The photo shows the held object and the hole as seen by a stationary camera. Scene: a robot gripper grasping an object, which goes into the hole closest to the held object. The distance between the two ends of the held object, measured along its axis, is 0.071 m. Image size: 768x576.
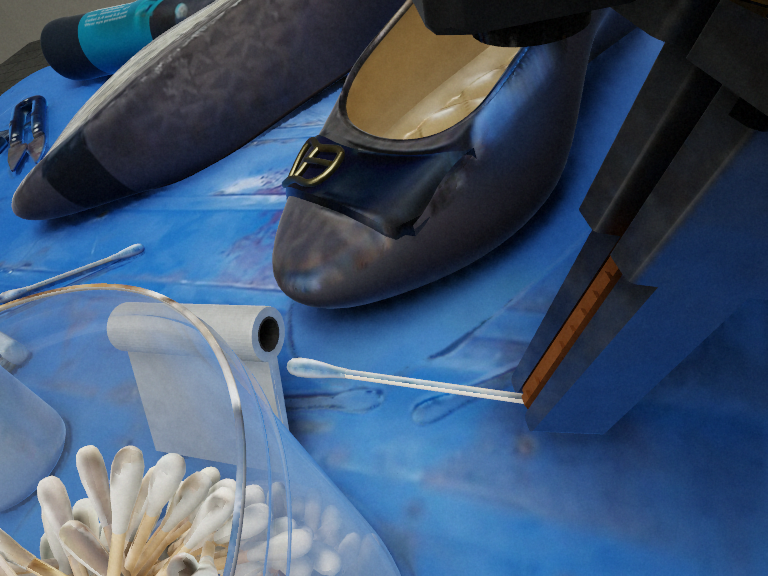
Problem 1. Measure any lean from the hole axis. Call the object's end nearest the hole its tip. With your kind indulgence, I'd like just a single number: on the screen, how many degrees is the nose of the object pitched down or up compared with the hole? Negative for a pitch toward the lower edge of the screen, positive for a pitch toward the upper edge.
+3°
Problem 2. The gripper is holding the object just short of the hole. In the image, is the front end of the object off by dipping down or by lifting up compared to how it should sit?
up
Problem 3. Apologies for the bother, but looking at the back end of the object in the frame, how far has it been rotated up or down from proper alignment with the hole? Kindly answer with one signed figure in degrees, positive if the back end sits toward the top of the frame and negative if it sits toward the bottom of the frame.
-3°
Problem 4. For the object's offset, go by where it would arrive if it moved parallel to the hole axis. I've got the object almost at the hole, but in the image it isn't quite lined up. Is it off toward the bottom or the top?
bottom
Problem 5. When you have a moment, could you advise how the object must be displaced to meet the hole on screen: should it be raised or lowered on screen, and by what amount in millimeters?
Raised, 7.0 mm
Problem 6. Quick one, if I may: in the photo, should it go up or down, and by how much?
Up, 7.0 mm
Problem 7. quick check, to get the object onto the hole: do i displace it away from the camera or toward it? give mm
toward the camera, 5.2 mm
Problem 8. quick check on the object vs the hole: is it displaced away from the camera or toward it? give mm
away from the camera, 5.2 mm
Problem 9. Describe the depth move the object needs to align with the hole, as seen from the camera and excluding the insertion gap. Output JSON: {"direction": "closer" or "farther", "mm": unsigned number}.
{"direction": "closer", "mm": 5.2}
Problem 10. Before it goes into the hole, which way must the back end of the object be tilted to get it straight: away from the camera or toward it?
The back end must be tilted 7° toward the camera.
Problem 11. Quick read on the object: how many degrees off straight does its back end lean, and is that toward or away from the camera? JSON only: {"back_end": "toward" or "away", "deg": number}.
{"back_end": "away", "deg": 7}
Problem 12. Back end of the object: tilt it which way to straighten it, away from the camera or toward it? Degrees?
Toward the camera, 7°
